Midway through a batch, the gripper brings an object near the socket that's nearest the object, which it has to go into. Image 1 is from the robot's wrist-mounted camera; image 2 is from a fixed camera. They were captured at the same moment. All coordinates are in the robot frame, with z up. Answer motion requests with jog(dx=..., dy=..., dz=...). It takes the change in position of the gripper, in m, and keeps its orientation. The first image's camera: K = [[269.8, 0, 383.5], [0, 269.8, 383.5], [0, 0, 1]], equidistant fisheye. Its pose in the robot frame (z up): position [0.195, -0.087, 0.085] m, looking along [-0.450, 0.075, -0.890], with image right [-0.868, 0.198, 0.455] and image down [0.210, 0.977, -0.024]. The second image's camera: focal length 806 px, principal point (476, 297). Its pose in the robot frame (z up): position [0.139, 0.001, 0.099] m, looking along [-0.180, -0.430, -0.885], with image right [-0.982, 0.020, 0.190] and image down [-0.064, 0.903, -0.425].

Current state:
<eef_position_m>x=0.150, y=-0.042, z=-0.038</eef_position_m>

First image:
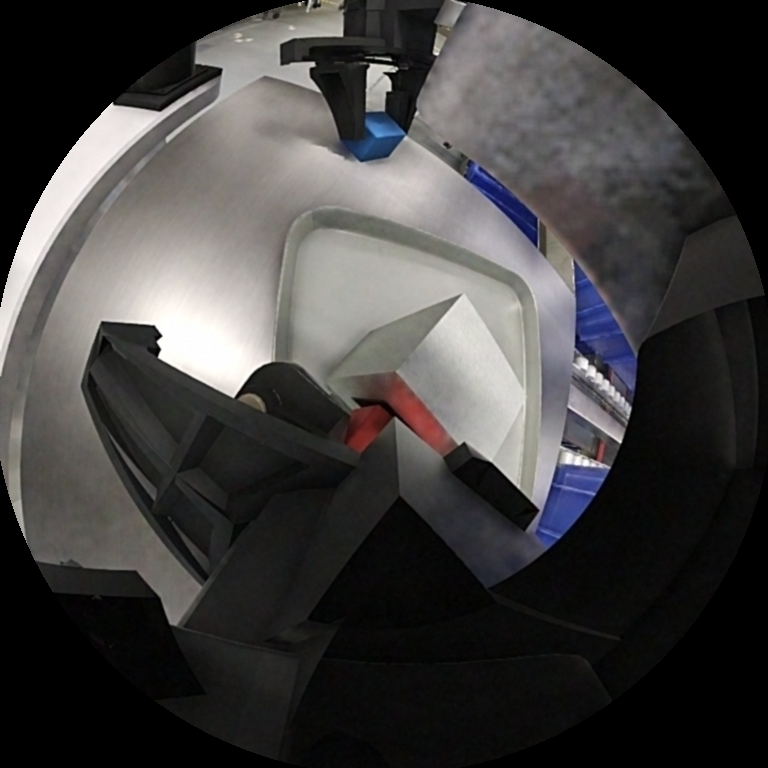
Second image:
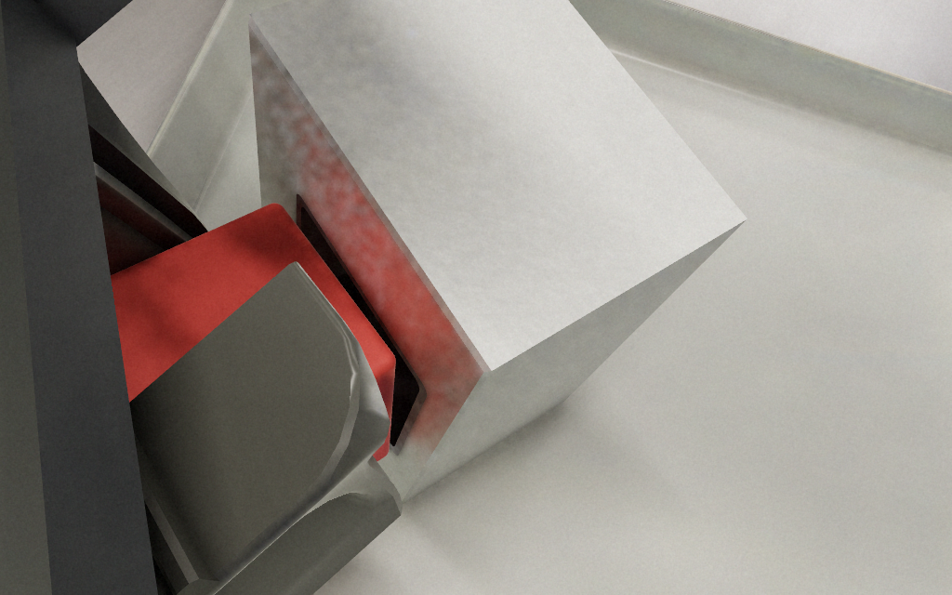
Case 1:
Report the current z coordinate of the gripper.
-0.038

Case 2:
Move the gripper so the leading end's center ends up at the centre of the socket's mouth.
jog(dx=-0.002, dy=-0.001, dz=-0.004)
